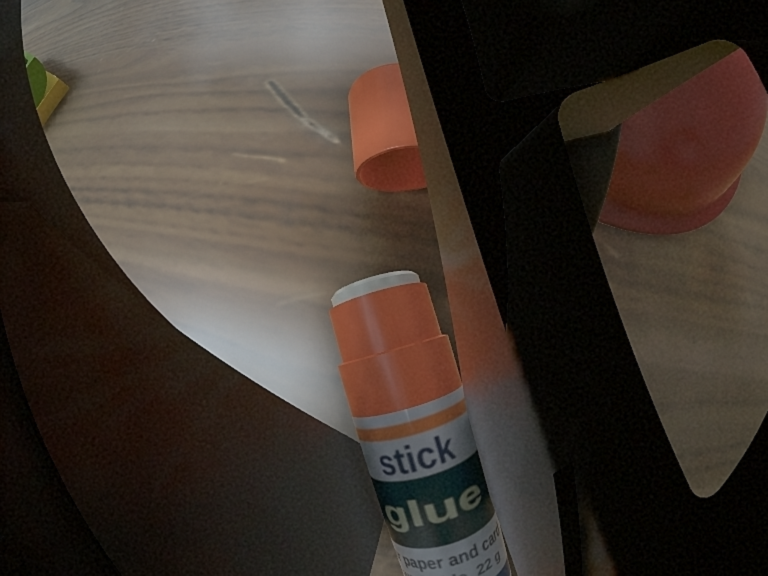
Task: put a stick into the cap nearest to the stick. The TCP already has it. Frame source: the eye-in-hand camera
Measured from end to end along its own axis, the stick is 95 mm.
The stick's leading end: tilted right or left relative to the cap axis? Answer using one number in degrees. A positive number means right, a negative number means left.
-10
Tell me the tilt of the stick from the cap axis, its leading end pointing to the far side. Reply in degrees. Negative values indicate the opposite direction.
0
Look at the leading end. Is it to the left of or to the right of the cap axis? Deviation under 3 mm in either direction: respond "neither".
left
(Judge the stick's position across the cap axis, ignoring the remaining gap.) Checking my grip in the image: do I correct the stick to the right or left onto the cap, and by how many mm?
Right, 11 mm
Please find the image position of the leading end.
(373, 284)
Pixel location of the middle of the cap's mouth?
(406, 171)
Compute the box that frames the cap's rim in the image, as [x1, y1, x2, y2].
[360, 148, 453, 190]
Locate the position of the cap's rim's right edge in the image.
(453, 166)
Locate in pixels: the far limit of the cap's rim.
(406, 189)
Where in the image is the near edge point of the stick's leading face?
(369, 276)
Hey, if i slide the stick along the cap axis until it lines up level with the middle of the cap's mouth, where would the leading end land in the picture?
(362, 176)
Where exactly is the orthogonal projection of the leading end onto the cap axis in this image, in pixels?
(421, 278)
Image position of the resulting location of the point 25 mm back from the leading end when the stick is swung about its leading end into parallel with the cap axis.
(385, 392)
